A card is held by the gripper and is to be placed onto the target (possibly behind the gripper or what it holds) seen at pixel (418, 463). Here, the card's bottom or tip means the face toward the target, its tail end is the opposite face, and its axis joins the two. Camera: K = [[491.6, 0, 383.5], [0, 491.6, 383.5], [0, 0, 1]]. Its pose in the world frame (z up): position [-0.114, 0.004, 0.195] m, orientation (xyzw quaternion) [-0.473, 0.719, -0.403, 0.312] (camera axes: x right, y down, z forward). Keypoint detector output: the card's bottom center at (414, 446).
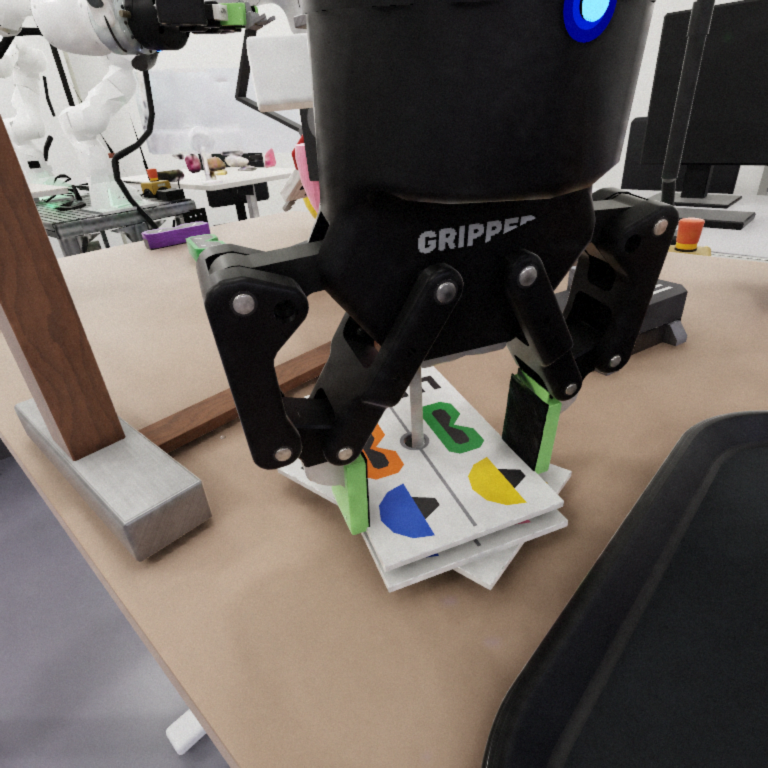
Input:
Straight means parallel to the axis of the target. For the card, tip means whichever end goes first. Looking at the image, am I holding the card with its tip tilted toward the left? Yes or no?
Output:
Yes
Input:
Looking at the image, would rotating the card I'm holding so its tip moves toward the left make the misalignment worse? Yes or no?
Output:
Yes
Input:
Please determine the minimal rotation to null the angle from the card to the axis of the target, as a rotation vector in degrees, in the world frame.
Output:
[0, 4, 0]
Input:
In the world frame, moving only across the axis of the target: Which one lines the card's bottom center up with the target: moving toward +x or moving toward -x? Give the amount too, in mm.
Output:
4 mm -x
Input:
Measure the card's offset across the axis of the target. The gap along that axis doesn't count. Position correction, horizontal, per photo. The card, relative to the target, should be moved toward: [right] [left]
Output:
Right
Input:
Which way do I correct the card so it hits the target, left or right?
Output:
right
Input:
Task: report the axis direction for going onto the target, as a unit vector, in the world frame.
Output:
[0.00, 0.00, -1.00]
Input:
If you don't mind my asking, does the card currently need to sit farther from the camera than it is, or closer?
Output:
closer
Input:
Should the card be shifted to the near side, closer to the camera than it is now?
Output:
Yes
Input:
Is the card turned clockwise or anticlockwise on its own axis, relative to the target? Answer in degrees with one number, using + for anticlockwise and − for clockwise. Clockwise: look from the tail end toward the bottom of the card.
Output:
0
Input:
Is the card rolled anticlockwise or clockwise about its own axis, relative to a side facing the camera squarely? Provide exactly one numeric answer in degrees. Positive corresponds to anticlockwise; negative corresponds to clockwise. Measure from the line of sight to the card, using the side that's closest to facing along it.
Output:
24
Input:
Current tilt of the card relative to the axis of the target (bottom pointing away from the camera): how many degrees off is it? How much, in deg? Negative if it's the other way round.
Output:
4
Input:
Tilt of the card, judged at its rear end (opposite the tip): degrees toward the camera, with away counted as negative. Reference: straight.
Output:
4°
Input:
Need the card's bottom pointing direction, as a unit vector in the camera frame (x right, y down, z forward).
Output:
[0.04, 0.84, 0.54]
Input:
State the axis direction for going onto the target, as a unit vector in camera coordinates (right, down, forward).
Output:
[0.07, 0.87, 0.48]
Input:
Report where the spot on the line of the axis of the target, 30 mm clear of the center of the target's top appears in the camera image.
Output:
(416, 405)
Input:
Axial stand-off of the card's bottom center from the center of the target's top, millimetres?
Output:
7 mm
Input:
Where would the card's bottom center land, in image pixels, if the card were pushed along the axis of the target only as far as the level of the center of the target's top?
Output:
(415, 459)
